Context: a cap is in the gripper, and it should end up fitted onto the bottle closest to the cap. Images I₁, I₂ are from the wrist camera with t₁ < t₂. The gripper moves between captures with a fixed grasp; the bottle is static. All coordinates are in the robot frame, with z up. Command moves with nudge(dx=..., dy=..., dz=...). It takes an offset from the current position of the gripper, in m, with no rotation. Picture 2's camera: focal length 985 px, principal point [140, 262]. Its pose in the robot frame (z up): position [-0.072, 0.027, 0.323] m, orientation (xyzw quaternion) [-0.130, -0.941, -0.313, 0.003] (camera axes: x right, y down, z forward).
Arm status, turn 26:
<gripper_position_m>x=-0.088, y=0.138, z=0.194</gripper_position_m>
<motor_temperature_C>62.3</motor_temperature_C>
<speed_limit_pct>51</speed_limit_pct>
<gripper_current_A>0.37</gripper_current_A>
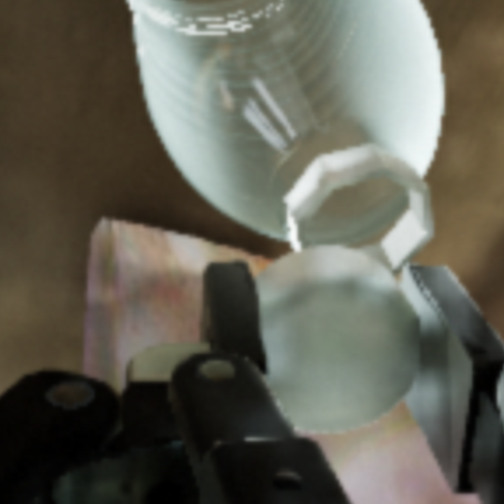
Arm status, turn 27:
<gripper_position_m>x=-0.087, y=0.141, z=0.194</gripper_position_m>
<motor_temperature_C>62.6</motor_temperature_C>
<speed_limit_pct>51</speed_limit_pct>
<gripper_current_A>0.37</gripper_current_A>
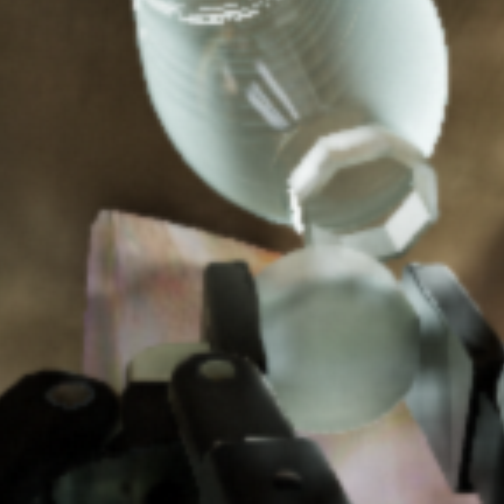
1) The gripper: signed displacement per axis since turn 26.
x=0.001, y=0.003, z=0.000
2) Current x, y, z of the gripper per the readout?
x=-0.087, y=0.141, z=0.194
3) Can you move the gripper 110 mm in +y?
nudge(dx=0.000, dy=0.110, dz=0.000)
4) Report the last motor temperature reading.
62.6 C
